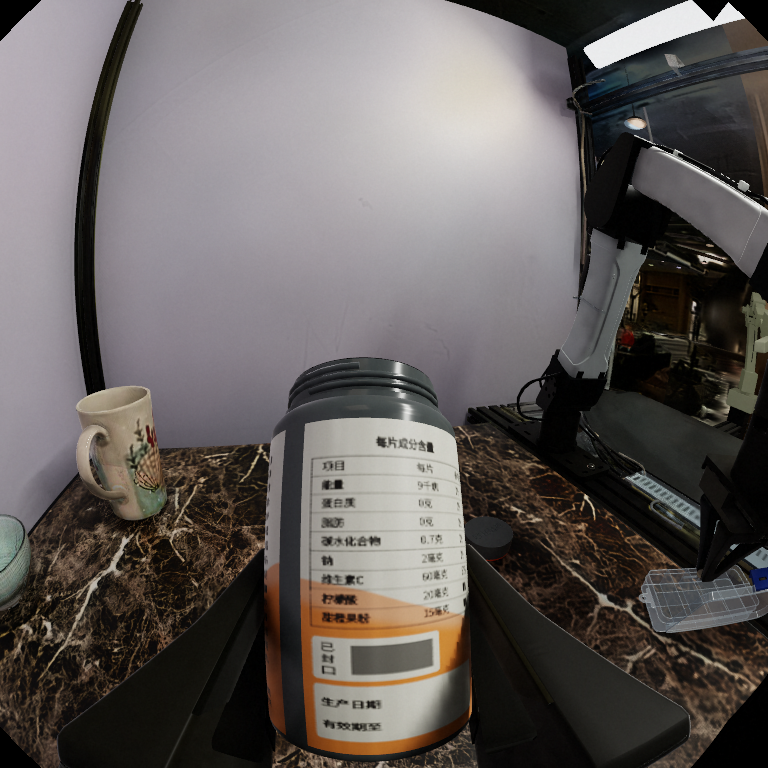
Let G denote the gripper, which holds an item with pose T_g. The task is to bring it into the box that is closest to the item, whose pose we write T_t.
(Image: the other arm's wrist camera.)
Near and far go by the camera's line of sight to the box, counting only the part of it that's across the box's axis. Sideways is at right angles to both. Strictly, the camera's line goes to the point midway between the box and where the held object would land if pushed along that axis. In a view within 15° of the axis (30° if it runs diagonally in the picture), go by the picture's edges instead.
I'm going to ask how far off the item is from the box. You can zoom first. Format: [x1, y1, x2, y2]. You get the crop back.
[630, 530, 730, 630]
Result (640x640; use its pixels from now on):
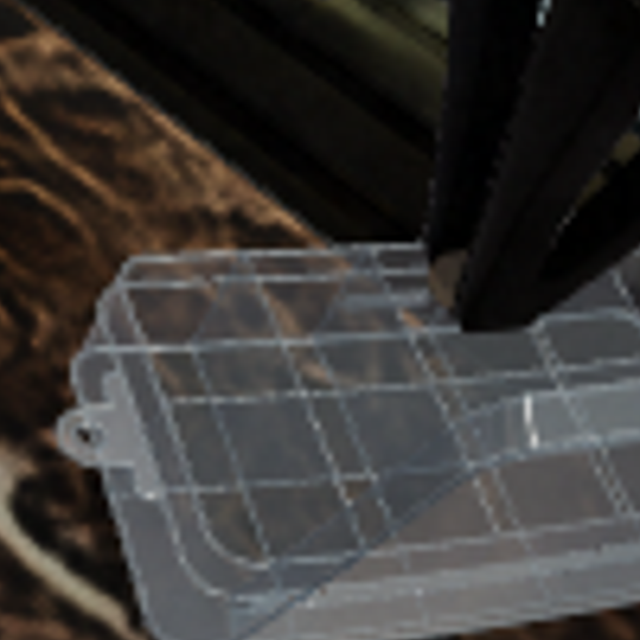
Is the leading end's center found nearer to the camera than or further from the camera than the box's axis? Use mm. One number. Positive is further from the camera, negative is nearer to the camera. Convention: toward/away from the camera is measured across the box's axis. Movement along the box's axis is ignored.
-13.2
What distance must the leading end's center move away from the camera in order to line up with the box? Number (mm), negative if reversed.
13.2
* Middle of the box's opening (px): (458, 308)
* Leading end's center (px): (456, 293)
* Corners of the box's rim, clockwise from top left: (369, 248), (480, 240), (547, 369), (433, 381)
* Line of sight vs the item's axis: 55°
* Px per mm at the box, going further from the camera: 3.8
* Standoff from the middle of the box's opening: 10.9 mm
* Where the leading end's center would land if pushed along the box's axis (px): (423, 347)
